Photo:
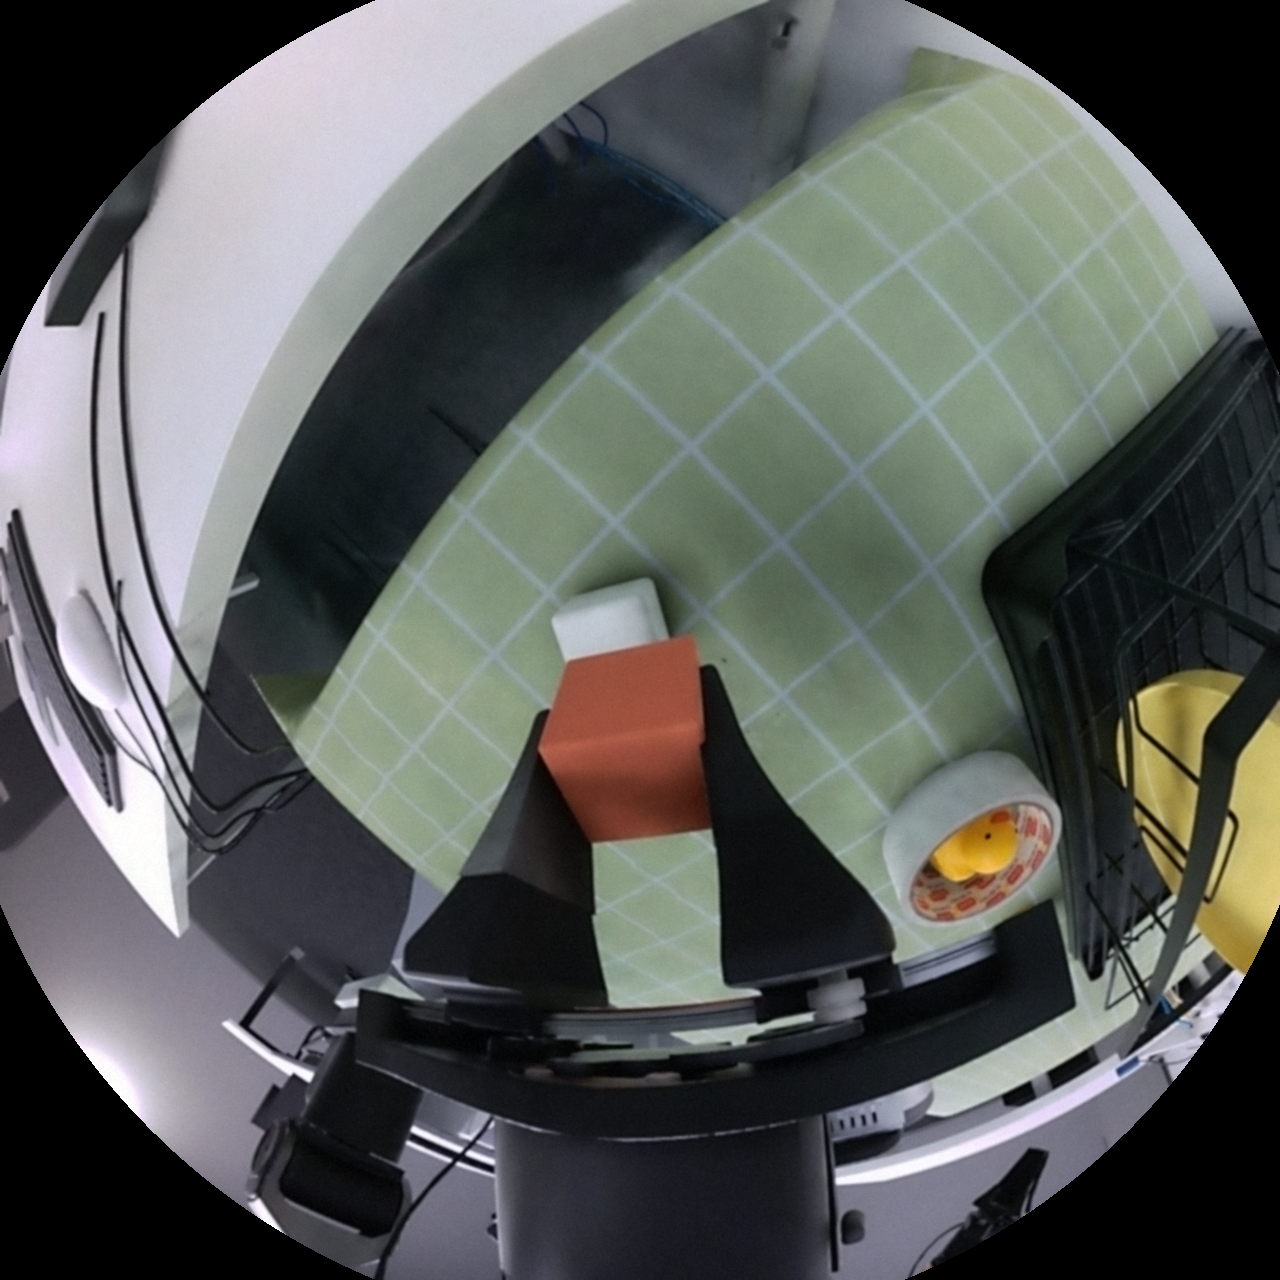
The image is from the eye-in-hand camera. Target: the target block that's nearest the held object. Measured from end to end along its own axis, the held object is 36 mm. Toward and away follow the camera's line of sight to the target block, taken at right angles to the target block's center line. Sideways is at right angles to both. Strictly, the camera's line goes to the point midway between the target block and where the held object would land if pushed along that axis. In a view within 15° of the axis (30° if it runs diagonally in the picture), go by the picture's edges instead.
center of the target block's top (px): (607, 650)
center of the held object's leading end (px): (645, 698)
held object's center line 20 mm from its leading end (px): (642, 746)
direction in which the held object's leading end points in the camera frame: [0.05, -0.50, 0.86]
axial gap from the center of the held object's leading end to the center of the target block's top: 0.028 m
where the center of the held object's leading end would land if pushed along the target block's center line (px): (656, 659)

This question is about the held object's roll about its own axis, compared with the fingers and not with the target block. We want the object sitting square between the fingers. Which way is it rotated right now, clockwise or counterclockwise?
Right now it's rotated clockwise, by 6°.

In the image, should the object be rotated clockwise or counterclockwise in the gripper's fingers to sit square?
counterclockwise

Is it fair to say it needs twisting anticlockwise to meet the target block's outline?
Yes

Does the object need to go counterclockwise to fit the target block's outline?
Yes

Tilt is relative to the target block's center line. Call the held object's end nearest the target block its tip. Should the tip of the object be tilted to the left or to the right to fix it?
The tip should be tilted to the right.

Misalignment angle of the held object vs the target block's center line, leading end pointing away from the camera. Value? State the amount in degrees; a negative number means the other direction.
-7

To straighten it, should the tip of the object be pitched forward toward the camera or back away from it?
The tip should be pitched back away from the camera.

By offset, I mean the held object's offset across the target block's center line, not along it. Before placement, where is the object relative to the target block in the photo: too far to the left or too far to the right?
It's too far to the right.

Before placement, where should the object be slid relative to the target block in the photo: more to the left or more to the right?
It should be slid more to the left.
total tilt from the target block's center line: 11 deg
